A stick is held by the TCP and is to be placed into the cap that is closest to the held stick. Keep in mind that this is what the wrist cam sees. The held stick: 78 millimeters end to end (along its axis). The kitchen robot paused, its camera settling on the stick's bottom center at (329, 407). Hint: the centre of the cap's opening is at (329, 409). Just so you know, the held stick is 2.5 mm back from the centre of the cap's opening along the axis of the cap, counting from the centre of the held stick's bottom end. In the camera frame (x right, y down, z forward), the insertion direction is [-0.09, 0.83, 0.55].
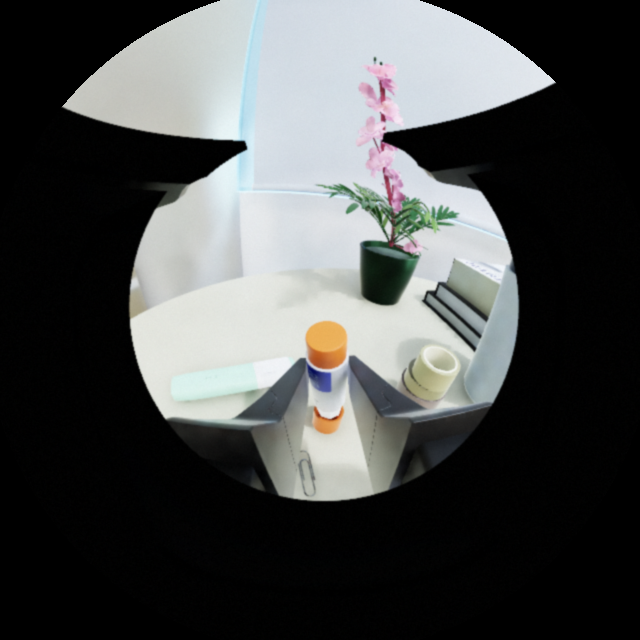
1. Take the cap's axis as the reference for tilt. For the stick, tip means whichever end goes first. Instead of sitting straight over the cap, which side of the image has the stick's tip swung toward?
Right
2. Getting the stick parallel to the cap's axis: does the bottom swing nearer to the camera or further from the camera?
nearer
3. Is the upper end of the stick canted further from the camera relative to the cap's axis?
no
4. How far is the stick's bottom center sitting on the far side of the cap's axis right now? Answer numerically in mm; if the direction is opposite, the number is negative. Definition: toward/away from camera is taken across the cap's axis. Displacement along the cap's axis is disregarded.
-0.2
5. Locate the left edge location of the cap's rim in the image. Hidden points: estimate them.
(316, 407)
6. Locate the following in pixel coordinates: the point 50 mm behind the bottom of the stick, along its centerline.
(327, 370)
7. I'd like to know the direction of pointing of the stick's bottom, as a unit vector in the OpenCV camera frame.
[0.05, 0.71, 0.71]
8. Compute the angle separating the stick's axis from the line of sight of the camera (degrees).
23 degrees
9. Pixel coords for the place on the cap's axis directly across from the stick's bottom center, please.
(329, 407)
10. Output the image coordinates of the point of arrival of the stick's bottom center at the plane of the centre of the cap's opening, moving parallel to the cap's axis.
(329, 409)
